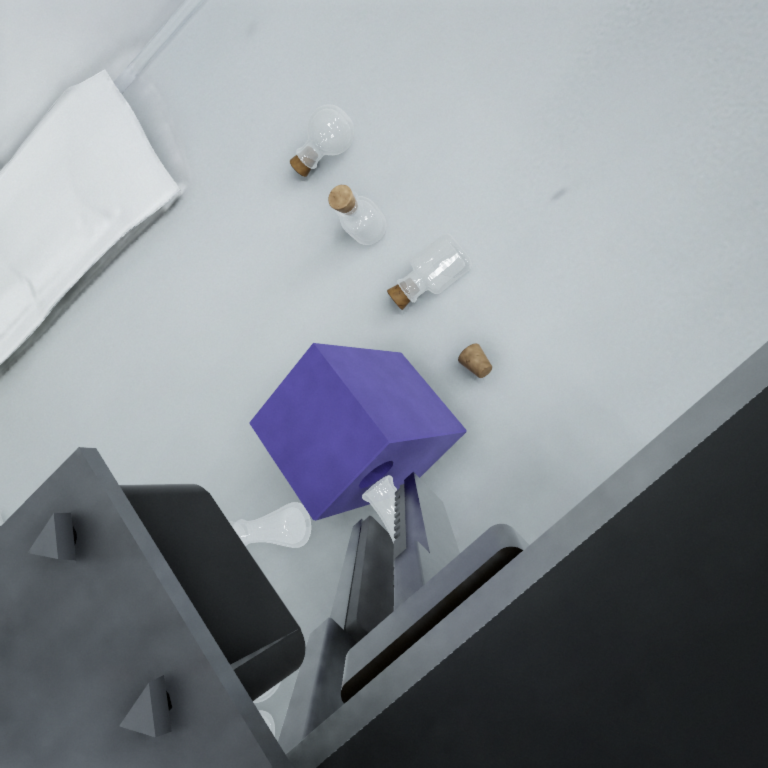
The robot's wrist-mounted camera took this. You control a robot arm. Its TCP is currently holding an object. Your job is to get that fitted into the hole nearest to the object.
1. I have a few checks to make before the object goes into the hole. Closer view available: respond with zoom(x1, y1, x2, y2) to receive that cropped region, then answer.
zoom(330, 420, 430, 520)
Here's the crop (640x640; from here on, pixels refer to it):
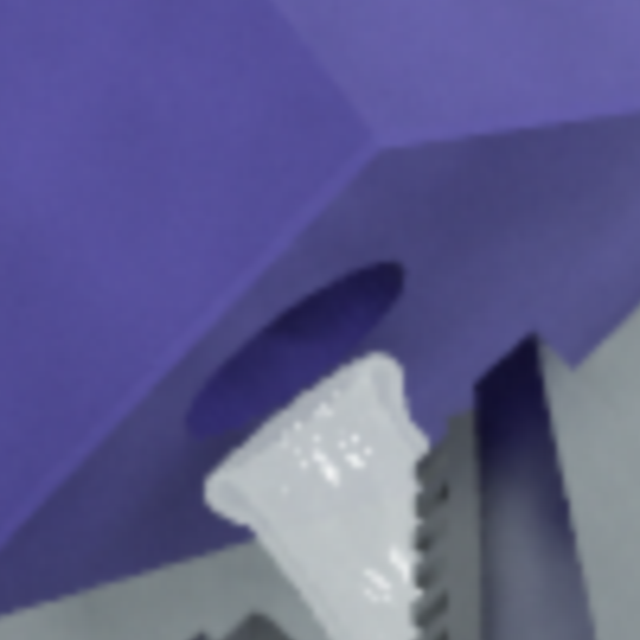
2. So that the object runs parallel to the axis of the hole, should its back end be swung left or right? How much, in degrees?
0°
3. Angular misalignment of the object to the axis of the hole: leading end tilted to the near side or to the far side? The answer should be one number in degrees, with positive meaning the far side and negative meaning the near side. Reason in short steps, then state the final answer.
Leading end at (291, 416)
10 mm back along its center line: (426, 600)
If it were straight, that would be at (423, 597)
The difference has a component of 5.4 px to the far side
At about 4.47 px/mm, that's 5.4 / 4.47 = 1.2 mm
Its back end leans asin(1.2 / 10) = 7° that way, so its leading end points to the near side
So: -7
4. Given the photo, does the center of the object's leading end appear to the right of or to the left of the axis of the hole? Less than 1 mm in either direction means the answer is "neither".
left
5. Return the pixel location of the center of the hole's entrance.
(294, 351)
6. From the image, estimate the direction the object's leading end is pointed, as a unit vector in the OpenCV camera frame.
[-0.60, -0.76, 0.26]
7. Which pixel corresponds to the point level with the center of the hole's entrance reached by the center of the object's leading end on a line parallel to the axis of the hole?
(273, 392)
